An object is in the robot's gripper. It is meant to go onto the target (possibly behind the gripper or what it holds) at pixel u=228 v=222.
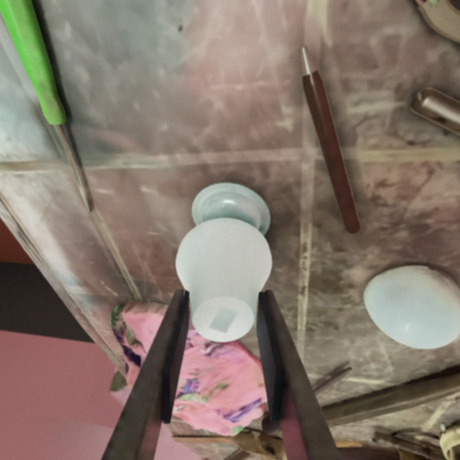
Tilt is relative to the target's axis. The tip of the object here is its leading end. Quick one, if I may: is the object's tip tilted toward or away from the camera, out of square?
Away
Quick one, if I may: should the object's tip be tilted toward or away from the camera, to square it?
Toward
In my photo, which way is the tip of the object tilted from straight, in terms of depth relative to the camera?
Away from the camera
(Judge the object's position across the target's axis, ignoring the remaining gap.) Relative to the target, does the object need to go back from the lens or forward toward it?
Forward toward the lens, 21.1 mm.
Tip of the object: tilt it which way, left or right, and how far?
8.5° to the right
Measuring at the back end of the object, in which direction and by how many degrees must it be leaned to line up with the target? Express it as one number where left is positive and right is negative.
+8.5°
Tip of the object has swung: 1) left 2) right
1
